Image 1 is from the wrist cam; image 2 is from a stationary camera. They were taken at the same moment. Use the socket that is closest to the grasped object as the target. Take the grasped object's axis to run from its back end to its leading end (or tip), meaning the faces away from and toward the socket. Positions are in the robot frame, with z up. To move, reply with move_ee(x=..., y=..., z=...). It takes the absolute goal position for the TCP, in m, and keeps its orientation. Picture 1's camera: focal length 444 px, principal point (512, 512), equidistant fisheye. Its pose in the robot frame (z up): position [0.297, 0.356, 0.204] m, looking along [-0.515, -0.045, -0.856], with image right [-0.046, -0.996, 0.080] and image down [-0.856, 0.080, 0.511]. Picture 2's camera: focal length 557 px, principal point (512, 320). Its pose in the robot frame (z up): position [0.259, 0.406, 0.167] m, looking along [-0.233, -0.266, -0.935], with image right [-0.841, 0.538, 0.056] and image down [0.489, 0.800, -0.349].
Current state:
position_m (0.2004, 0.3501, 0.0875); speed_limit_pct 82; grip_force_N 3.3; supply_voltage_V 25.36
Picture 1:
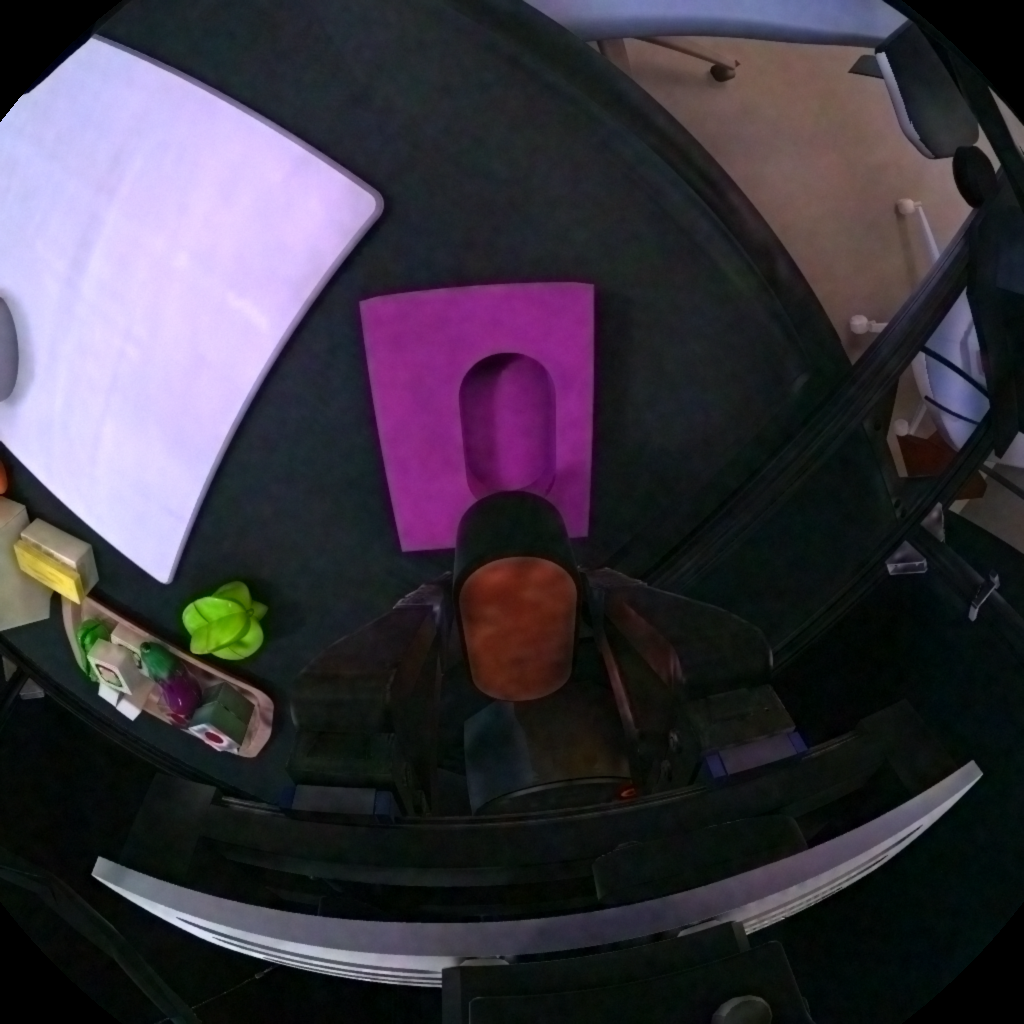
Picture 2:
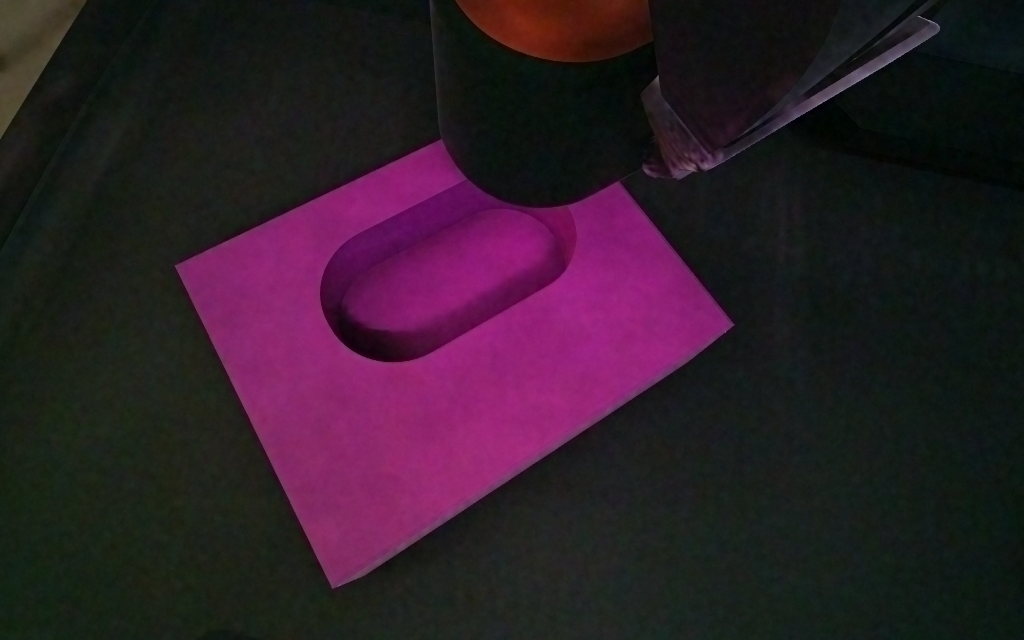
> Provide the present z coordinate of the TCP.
0.0875
